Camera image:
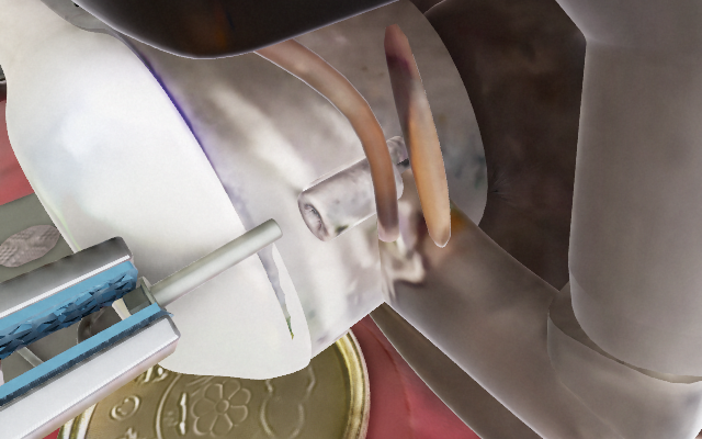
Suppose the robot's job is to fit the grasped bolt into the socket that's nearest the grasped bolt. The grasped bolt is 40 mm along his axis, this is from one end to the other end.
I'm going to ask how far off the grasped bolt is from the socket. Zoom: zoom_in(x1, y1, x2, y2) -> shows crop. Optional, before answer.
zoom_in(190, 170, 360, 340)
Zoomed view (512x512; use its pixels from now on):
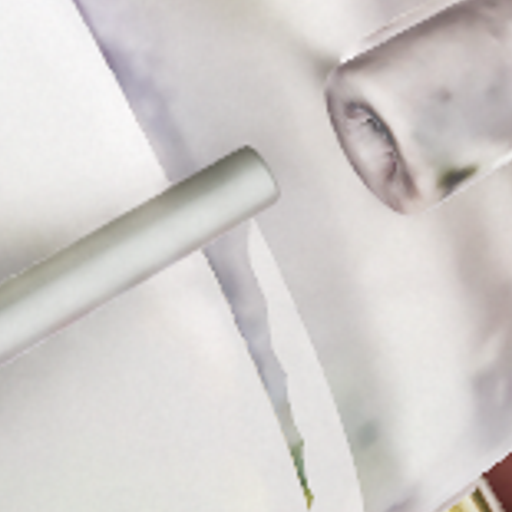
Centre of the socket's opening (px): [371, 144]
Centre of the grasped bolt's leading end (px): [265, 171]
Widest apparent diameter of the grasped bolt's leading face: 68 px
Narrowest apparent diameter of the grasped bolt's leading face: 13 px
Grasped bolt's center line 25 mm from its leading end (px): [4, 322]
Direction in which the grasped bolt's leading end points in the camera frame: [0.80, -0.49, 0.35]
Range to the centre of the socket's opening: 11.0 cm
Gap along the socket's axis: 7 mm
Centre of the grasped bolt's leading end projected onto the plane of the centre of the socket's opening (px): [332, 135]
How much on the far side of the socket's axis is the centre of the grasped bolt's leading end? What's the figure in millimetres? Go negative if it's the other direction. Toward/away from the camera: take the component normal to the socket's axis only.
+8
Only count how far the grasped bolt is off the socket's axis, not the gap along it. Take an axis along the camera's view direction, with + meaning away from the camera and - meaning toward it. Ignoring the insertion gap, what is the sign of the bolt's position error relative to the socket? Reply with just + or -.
+
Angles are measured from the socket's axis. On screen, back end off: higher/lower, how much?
Lower, 2°
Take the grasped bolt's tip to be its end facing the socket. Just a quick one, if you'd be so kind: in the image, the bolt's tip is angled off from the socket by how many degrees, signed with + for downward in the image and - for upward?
-2°
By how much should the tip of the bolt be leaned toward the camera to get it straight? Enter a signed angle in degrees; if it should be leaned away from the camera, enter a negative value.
-6°
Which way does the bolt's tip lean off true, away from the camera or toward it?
Toward
